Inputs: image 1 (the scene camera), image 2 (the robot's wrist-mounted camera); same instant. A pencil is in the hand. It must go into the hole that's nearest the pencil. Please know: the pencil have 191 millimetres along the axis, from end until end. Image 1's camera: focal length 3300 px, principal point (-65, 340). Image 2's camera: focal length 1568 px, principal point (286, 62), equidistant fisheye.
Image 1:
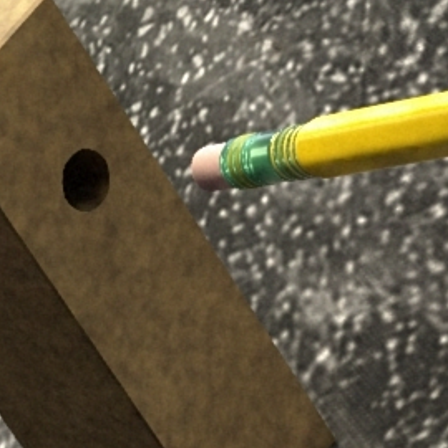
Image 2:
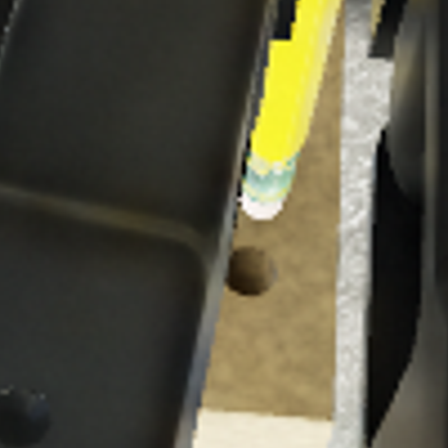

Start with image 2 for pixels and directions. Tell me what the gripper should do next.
Swing the pencil's rear end 11° away from the camera, pivoting on its leading end. Move the pencil 3.1 mm away from the camera. Then slide it straight in.

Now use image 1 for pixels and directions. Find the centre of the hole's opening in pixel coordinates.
(86, 180)

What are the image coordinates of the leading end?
(207, 169)

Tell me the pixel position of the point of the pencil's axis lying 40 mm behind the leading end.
(397, 133)

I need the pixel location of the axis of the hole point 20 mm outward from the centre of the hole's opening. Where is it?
(182, 187)

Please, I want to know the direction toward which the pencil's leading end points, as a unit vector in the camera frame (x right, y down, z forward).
[-0.53, 0.07, 0.85]

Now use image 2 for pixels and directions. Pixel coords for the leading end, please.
(261, 200)

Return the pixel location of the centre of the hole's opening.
(249, 271)

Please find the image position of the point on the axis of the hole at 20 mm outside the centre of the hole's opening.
(262, 206)

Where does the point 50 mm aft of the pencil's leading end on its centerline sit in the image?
(293, 46)

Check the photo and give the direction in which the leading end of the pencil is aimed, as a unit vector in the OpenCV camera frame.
[-0.09, 0.43, 0.90]

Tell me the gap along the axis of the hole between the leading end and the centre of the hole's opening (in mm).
26.4 mm

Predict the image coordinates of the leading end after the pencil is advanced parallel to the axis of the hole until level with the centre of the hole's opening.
(244, 287)

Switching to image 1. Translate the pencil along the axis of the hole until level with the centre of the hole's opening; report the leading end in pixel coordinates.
(78, 161)

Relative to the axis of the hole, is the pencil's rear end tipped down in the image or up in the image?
up

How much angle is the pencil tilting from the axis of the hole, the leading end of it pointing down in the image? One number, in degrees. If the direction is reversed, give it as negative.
+9
